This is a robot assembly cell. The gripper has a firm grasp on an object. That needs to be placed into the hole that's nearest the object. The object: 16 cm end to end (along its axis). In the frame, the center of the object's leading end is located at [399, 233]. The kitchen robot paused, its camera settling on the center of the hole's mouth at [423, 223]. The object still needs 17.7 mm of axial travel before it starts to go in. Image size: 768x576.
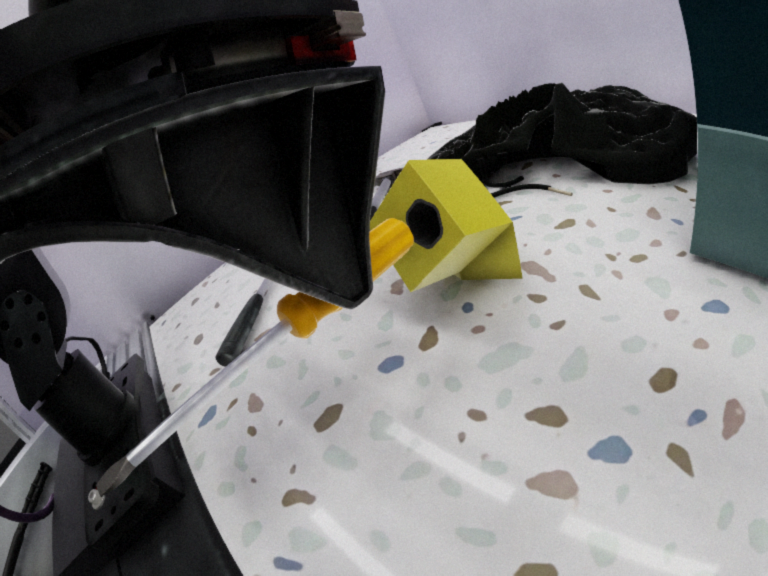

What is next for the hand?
Tilt the object's rear end 18° toward the top of the picture and 3° to the far side, pivoting on its leading end. Shift the object 0.2 cm toward the top of the picture. Then slide it straight in.
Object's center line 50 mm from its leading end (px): [322, 295]
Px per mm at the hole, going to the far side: 1.4
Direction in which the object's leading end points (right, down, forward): [0.61, -0.56, 0.55]
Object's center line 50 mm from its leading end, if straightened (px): [303, 258]
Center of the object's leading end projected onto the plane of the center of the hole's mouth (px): [425, 227]
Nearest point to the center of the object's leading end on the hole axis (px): [397, 229]
